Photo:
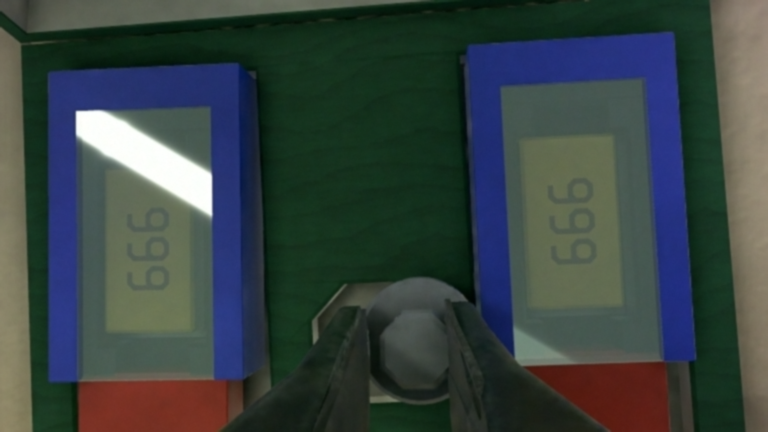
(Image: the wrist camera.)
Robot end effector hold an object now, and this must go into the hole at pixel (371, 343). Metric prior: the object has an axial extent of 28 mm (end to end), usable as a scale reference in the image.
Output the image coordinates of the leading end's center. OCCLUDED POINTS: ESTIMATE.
[420, 335]
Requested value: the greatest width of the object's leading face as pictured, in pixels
118 px
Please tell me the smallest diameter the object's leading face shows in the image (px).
116 px
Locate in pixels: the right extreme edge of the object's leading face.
[479, 335]
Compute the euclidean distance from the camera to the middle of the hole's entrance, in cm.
18.2 cm
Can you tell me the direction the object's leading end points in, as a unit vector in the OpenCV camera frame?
[0.07, 0.05, 1.00]
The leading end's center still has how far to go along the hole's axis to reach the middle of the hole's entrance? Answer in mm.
Hard to tell when looking along the axis: about 2 to 21 mm. A look from the side would help.
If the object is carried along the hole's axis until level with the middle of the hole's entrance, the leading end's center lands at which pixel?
[421, 328]
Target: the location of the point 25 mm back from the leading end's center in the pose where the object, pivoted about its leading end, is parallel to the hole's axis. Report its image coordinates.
[417, 349]
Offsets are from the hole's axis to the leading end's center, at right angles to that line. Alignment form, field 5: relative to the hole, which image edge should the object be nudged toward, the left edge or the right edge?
Left edge
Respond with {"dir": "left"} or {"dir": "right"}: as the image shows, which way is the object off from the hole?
{"dir": "right"}
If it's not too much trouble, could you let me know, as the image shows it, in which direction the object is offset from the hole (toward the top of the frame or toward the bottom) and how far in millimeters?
Toward the top of the frame, 3 mm
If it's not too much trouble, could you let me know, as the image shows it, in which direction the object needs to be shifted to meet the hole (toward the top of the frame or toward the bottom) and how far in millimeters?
Toward the bottom of the frame, 3 mm
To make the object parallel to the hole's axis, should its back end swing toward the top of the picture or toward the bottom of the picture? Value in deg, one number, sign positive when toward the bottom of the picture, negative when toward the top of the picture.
0
